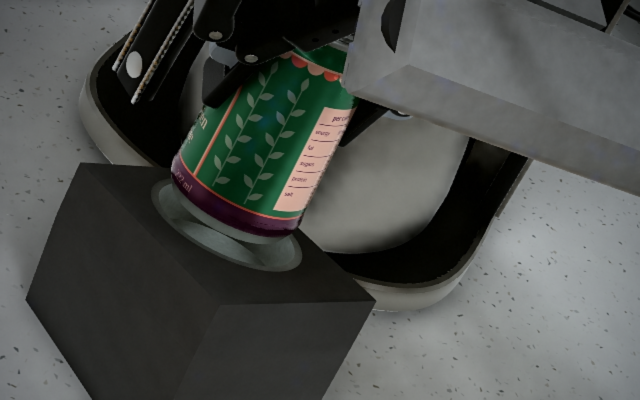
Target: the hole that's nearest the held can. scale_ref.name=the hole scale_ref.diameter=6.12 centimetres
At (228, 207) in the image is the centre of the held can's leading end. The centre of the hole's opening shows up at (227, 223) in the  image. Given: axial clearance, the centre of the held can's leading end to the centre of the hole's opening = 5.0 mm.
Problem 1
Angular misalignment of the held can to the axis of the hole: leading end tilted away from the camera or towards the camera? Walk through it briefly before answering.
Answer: Leading end at (228, 207)
50 mm back along its center line: (281, 106)
If it were straight, that would be at (280, 104)
The difference has a component of 1.5 px towards the camera
At about 0.77 px/mm, that's 1.5 / 0.77 = 1.9 mm
Its back end leans asin(1.9 / 50) = 2° that way, so its leading end points away from the camera
Answer: Away
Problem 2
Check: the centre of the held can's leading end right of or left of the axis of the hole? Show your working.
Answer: Leading end at (228, 207), hole at (227, 223)
Gap along the axis ≈ 5.0 mm
Pushed straight in, it lands at (223, 217)
Its miss has a component of 5.9 px left
Scale that way ≈ 2.43 px/mm
Offset = 5.9 / 2.43 = 2.4 mm
Answer: Left
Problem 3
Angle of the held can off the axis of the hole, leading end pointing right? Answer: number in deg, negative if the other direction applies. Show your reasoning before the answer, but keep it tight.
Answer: Leading end at (228, 207)
50 mm back along its center line: (281, 106)
If it were straight, that would be at (280, 104)
The difference has a component of 1.7 px right
At about 2.5 px/mm, that's 1.7 / 2.5 = 0.7 mm
Its back end leans asin(0.7 / 50) = 1° that way, so its leading end points left
Answer: -1
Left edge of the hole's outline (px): (160, 190)
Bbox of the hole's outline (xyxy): [159, 182, 294, 266]
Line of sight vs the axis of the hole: 67°
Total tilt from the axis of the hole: 2°
